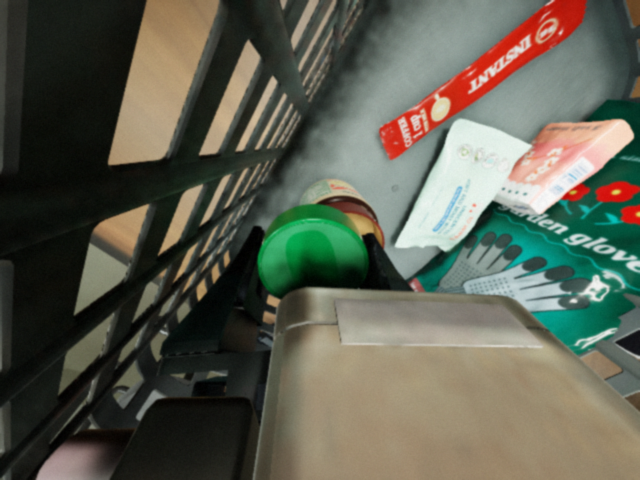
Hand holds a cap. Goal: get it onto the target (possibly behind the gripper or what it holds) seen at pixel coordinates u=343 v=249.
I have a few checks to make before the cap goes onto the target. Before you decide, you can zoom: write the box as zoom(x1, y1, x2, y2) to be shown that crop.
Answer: zoom(210, 140, 470, 400)
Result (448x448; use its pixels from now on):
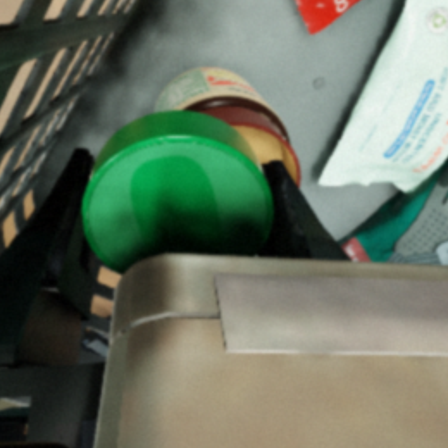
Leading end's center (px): x=177, y=190
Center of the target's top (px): x=230, y=189
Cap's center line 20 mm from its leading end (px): x=178, y=222
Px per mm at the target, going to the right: 2.4
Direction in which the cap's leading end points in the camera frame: [-0.05, -0.50, 0.86]
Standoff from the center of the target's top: 3 mm
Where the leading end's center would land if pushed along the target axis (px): x=177, y=187
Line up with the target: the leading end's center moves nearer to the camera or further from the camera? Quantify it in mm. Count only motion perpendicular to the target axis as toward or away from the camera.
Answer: Further, 7 mm
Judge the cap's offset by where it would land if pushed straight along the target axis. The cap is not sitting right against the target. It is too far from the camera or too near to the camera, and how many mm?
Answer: Too near to the camera, by 7 mm.
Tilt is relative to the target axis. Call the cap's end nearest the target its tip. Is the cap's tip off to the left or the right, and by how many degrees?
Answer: The right, 2°
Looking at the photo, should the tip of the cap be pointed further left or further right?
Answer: It should be pointed further left.
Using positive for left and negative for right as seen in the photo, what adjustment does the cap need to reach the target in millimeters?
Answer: -21 mm
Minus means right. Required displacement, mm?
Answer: -21 mm
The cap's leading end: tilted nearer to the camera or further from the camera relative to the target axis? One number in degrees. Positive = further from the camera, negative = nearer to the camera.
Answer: 0
